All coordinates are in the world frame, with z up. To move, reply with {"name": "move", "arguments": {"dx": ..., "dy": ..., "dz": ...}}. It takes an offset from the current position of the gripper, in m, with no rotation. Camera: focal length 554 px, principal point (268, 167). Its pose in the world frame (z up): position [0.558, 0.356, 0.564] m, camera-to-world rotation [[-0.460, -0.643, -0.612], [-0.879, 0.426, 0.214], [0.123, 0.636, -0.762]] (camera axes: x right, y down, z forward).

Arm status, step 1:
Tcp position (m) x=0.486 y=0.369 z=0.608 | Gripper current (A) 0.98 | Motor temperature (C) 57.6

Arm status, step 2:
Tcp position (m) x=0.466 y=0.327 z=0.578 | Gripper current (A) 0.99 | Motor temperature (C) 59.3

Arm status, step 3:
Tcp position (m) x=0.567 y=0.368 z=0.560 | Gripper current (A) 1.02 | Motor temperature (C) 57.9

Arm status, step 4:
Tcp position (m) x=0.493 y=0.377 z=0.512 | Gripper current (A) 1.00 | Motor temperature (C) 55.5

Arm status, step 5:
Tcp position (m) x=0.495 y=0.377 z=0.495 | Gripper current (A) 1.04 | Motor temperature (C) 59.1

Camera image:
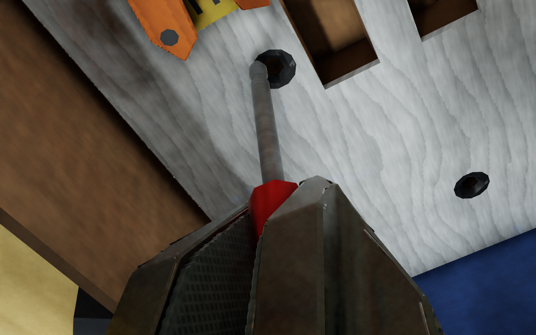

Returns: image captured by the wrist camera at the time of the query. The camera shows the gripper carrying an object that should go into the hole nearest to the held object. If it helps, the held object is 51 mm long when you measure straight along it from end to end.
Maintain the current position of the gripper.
{"name": "move", "arguments": {"dx": 0.000, "dy": 0.000, "dz": 0.000}}
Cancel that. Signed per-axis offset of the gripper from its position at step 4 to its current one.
x=0.002 y=0.000 z=-0.017
